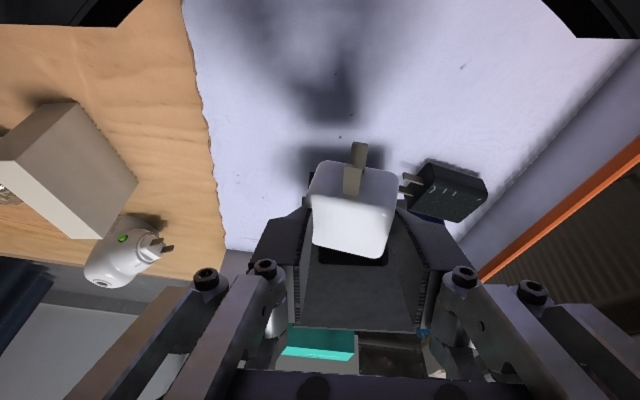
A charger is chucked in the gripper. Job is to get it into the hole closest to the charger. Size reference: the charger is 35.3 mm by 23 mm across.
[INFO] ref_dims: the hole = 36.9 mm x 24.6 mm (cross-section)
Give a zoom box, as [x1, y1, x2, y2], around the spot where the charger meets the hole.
[240, 100, 440, 300]
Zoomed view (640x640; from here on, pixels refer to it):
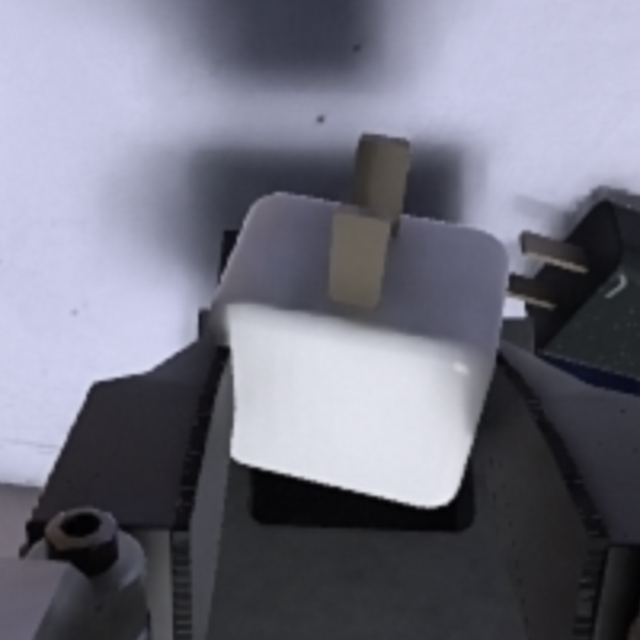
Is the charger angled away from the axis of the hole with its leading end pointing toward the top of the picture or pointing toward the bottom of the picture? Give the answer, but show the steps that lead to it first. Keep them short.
Leading end at (347, 429)
50 mm back along its center line: (372, 190)
If it were straight, that would be at (372, 299)
The difference has a component of 117.6 px toward the top of the picture
At about 8.2 px/mm, that's 117.6 / 8.2 = 14.3 mm
Its tail end leans asin(14.3 / 50) = 17° that way, so its leading end points toward the bottom of the picture
Final answer: down
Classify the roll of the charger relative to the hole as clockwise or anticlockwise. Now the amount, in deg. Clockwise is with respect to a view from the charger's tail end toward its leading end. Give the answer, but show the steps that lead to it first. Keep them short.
Across its leading end, its midline runs from (248, 407) to (450, 453)
Matched to the hole, that would run from (244, 426) to (451, 433)
So it's rolled about 13° clockwise
Final answer: 13° clockwise
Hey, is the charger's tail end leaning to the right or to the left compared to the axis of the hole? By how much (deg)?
1° right
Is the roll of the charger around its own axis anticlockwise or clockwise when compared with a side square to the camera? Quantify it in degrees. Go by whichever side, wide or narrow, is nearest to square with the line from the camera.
8° clockwise
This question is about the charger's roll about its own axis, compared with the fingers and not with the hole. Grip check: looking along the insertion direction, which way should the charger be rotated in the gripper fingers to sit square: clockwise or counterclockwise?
Counterclockwise
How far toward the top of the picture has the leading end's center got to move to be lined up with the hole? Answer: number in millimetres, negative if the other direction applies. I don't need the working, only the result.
-0.7
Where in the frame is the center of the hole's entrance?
(360, 454)
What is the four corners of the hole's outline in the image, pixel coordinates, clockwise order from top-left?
(253, 380), (470, 387), (476, 533), (246, 524)
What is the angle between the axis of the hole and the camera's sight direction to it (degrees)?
15
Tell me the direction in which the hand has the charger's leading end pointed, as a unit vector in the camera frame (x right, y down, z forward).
[0.02, 0.63, 0.78]
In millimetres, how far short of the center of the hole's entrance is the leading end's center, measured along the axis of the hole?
Can't tell exactly from nearly end-on: roughly 1 to 18 mm. A look from the side would settle it.
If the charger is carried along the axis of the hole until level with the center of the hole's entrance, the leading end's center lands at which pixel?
(343, 450)
